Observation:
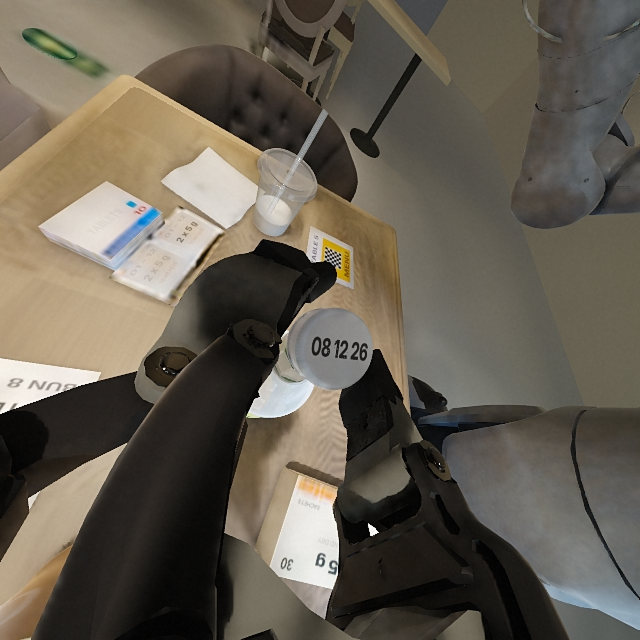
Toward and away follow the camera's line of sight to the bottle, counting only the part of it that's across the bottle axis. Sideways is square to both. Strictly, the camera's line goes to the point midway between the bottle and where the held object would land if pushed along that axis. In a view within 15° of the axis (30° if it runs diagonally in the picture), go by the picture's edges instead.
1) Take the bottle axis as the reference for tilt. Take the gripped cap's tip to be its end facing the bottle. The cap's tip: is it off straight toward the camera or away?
Away, by 20°.
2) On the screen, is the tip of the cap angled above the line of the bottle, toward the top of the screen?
Yes
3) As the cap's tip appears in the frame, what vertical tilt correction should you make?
Tip tilted down
